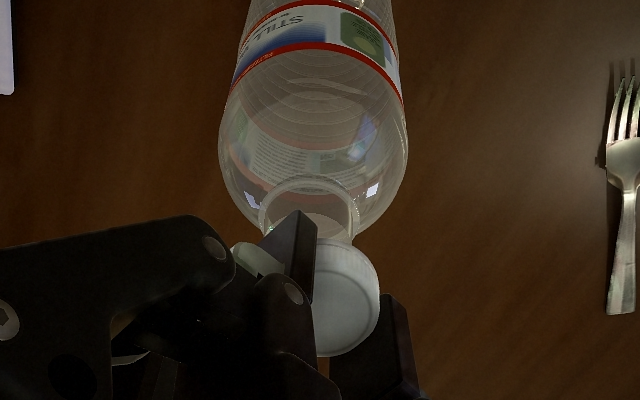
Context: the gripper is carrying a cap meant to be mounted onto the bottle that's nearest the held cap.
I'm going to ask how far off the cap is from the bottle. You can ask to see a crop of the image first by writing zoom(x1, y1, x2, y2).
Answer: zoom(230, 170, 420, 360)
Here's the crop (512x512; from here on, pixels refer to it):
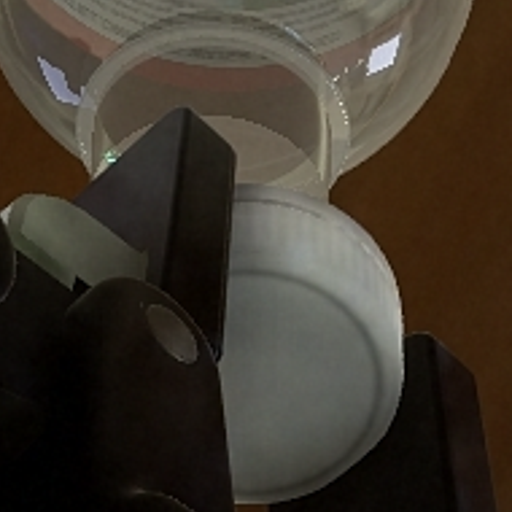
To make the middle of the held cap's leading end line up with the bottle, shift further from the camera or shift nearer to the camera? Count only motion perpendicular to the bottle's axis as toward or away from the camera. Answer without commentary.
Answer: further
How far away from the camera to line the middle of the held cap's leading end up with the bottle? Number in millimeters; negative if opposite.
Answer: 1.7
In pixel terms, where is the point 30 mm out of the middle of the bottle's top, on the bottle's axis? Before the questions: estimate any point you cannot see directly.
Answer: (195, 433)
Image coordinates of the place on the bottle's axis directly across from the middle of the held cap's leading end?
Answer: (201, 325)
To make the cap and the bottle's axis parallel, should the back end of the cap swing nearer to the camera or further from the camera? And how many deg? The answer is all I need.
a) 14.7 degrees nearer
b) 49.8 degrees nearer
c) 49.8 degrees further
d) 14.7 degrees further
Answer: d
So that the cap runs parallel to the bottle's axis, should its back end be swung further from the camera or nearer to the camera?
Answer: further
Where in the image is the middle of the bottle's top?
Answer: (208, 205)
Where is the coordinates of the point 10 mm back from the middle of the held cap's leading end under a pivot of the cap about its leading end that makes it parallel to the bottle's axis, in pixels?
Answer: (246, 396)
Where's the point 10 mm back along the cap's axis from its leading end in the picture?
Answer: (247, 374)
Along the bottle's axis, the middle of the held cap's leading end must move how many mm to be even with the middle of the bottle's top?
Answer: 16.8 mm
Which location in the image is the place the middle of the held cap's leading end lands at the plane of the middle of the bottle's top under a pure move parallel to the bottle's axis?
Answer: (252, 195)
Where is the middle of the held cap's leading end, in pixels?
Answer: (249, 315)
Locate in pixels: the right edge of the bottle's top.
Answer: (329, 211)
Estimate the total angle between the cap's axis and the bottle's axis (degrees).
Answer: 14.7
